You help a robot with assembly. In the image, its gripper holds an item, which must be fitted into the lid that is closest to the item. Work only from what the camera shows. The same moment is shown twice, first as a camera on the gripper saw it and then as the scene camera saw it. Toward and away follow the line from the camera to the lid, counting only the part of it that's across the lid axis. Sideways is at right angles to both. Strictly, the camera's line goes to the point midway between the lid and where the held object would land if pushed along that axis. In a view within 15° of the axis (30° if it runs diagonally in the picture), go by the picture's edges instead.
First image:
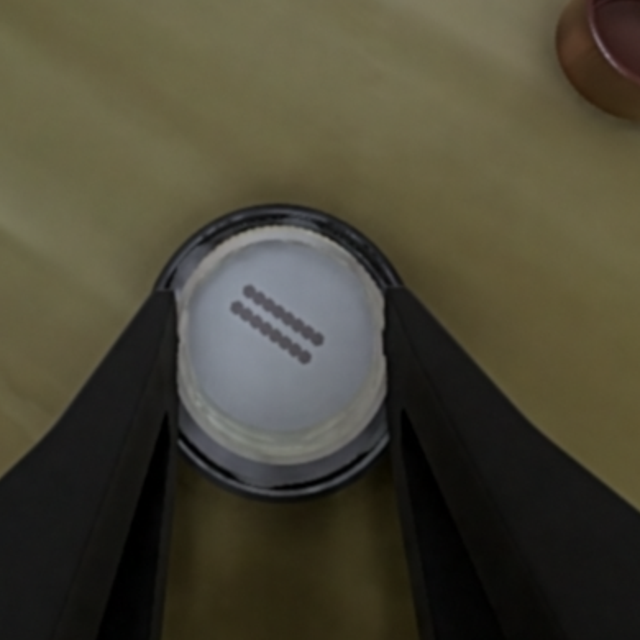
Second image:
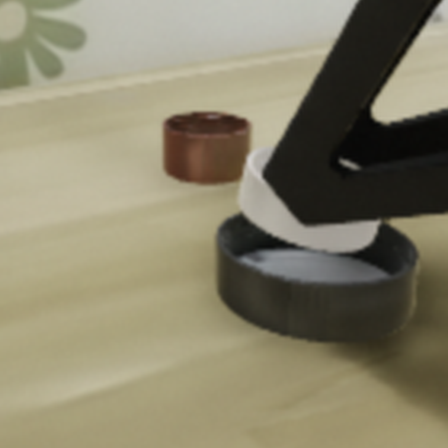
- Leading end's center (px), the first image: (279, 329)
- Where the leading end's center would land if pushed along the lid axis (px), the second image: (303, 238)
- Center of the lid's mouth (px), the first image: (279, 344)

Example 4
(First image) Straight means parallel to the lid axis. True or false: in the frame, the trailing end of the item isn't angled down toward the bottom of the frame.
False

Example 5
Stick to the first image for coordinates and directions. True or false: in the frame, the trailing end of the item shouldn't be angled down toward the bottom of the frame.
True

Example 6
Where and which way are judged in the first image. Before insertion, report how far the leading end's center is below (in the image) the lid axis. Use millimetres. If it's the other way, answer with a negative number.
-2

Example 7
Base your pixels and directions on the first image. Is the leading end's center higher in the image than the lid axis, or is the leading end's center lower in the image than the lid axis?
Higher
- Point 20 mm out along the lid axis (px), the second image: (315, 158)

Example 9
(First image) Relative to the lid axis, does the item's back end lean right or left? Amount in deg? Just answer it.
1° left
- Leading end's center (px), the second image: (303, 217)
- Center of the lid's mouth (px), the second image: (312, 240)
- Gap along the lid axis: 5 mm

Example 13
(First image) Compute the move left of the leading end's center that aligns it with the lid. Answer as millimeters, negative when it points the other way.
0
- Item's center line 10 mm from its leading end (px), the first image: (280, 343)
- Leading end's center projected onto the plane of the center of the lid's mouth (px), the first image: (278, 329)
